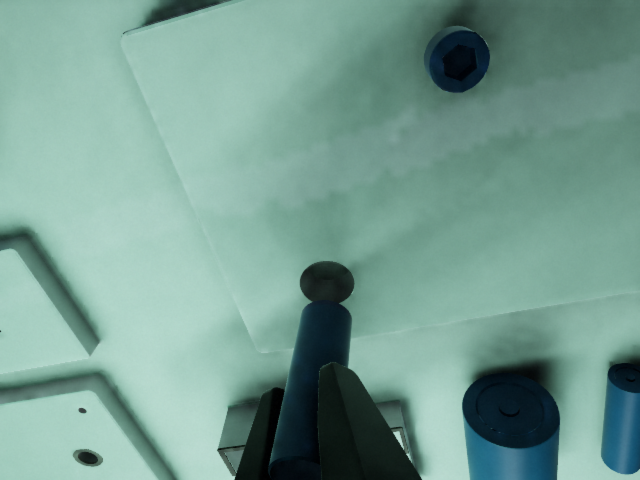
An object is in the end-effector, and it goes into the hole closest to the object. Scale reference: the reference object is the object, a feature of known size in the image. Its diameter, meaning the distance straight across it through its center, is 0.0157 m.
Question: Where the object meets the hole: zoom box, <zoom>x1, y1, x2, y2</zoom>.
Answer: <zoom>170, 150, 500, 480</zoom>
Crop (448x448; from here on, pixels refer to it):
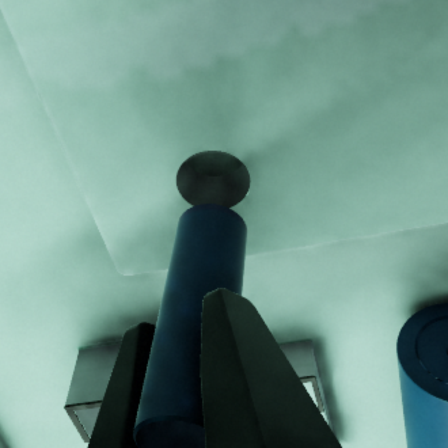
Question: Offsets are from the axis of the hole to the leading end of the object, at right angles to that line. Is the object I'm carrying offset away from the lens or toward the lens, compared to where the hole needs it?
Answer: It's offset away from the lens.
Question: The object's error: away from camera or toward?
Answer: Away from the camera.
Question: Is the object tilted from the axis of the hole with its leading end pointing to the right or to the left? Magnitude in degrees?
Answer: right, 4.4°
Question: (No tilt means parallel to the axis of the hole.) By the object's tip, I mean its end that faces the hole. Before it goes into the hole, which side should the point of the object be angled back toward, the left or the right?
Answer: It should be angled back toward the left.
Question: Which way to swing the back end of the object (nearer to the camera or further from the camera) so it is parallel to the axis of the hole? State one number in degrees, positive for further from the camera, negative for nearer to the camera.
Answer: -4.8
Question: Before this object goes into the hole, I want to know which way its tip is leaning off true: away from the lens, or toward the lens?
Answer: Toward the lens
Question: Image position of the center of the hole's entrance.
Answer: (213, 181)
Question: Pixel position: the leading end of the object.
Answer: (212, 228)
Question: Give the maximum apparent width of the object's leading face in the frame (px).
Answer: 70 px
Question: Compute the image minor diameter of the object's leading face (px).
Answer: 49 px
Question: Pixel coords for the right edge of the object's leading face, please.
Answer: (247, 231)
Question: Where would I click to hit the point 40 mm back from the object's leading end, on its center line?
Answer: (188, 393)
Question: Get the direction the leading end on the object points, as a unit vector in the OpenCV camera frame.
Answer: [0.12, -0.58, 0.81]
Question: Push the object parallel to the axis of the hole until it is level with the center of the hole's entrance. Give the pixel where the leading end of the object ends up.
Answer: (213, 207)
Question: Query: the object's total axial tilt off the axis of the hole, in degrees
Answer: 6.5°
